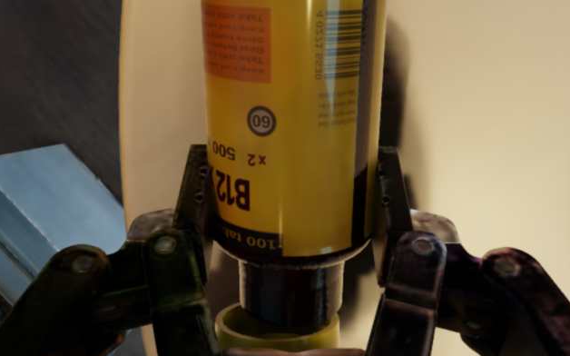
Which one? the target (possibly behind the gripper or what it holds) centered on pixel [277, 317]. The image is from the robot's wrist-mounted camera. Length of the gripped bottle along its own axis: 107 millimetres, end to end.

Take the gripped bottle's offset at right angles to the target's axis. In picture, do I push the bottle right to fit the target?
No
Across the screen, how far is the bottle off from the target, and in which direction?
4 mm to the right
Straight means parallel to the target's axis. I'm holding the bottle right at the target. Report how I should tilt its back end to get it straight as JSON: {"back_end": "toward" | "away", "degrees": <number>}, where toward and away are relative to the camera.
{"back_end": "away", "degrees": 13}
